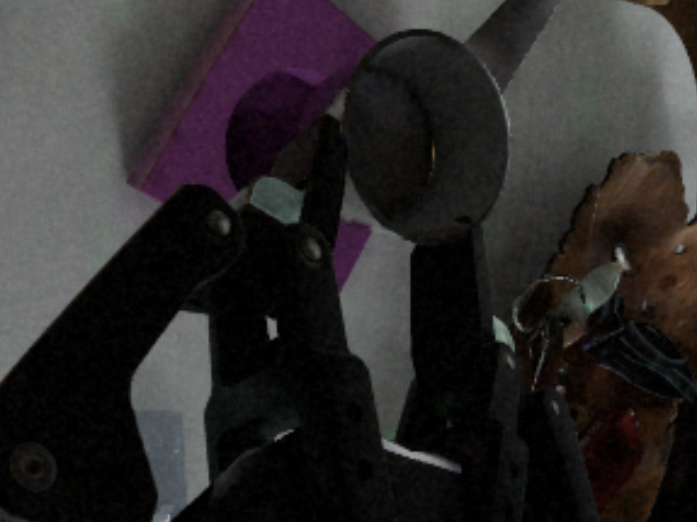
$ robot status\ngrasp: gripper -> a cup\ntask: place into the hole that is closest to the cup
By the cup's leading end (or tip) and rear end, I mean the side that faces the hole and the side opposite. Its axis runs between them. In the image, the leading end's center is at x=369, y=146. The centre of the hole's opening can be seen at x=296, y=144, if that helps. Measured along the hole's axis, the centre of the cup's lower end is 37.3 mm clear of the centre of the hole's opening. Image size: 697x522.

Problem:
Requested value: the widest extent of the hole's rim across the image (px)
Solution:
153 px
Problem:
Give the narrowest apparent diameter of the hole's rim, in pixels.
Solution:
134 px
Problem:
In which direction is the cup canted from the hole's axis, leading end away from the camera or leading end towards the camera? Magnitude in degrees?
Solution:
away, 2.5 degrees
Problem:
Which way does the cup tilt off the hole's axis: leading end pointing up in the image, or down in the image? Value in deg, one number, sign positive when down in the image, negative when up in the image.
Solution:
8.7
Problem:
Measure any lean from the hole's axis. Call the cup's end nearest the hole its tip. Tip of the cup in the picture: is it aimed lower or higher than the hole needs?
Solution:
lower
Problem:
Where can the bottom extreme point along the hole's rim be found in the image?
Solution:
x=287, y=220
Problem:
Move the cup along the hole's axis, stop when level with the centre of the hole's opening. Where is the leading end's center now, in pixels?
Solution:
x=307, y=139
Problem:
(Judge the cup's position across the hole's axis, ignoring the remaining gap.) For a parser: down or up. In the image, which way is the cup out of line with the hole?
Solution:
up
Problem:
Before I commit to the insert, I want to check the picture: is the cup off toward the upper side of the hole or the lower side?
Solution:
It's off toward the upper side in the picture.
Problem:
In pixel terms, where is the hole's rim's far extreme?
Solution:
x=359, y=152
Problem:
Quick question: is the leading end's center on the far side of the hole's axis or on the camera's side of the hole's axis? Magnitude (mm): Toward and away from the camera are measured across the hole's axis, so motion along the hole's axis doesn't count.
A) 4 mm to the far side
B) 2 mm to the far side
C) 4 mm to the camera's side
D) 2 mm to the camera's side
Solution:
A
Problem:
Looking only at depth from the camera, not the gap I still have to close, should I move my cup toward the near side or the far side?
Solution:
Toward the near side.
